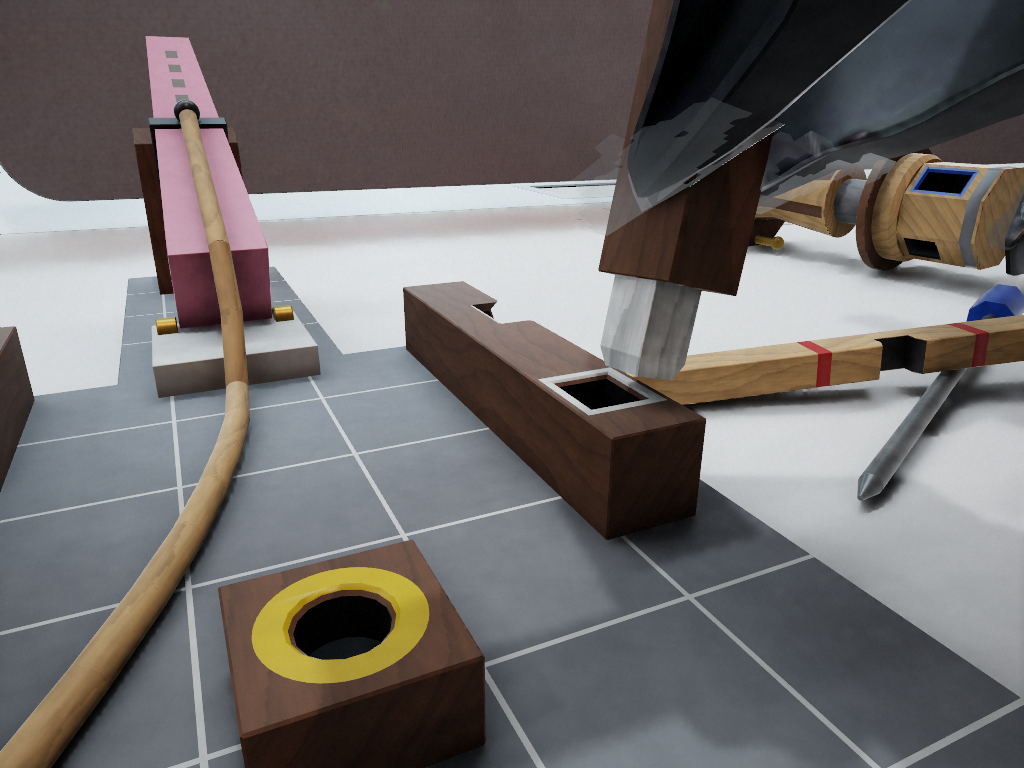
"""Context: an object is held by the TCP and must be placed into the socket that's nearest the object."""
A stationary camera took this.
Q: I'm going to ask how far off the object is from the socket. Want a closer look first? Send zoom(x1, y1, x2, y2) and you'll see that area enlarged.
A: zoom(480, 150, 760, 430)
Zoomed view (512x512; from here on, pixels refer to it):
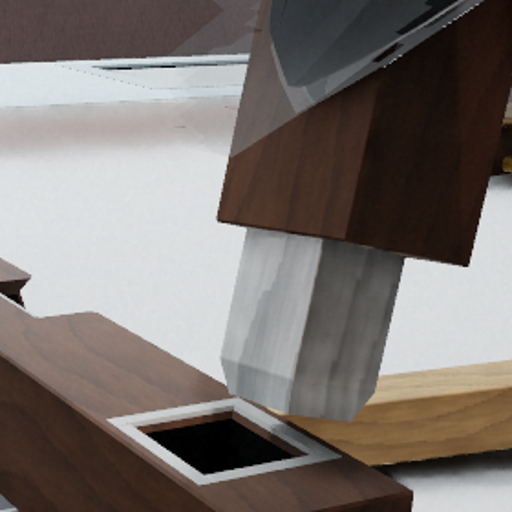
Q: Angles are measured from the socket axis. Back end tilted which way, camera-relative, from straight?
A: Away from the camera.
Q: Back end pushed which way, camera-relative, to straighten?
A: Toward the camera.
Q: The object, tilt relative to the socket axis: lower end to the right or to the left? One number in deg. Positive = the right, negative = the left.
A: -8
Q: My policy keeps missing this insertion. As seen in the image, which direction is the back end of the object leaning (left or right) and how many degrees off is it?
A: Right, 8 degrees
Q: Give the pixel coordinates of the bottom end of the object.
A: [288, 407]
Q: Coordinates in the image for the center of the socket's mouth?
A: [220, 437]
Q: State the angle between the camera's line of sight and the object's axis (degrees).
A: 84 deg
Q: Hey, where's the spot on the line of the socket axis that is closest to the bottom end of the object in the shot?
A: [222, 406]
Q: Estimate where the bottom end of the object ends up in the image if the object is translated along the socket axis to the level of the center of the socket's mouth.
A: [286, 439]
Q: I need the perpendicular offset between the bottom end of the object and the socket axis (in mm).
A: 6.3 mm
